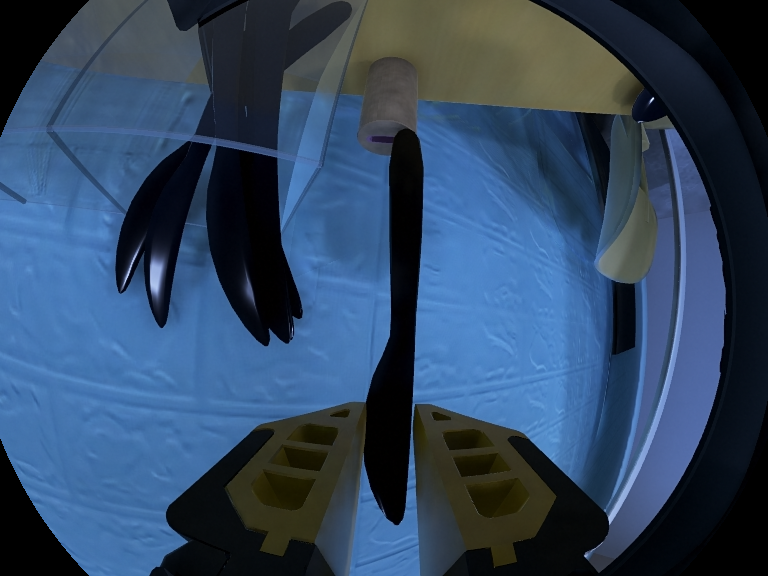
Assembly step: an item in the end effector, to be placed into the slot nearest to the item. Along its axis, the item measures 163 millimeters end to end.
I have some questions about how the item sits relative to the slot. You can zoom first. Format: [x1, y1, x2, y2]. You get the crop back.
[320, 50, 490, 220]
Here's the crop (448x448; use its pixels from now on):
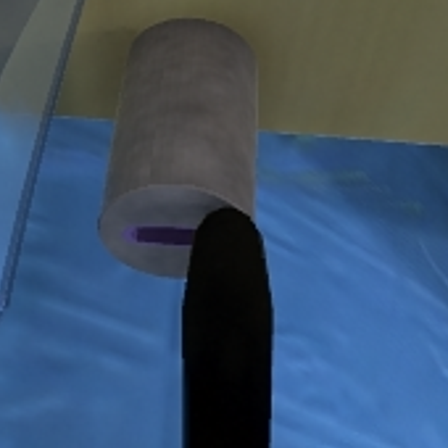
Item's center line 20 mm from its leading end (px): (225, 307)
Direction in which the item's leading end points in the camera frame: [0.06, -0.99, 0.16]
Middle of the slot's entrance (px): (175, 236)
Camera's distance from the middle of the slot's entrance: 13.8 cm
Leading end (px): (229, 211)
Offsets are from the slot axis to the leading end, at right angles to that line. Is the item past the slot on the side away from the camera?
No
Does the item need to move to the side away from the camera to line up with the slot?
Yes
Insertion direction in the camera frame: [0.07, -0.99, 0.14]
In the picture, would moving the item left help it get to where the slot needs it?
Yes
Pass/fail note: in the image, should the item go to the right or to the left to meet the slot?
To the left
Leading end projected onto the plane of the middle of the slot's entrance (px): (229, 206)
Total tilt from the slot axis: 1°
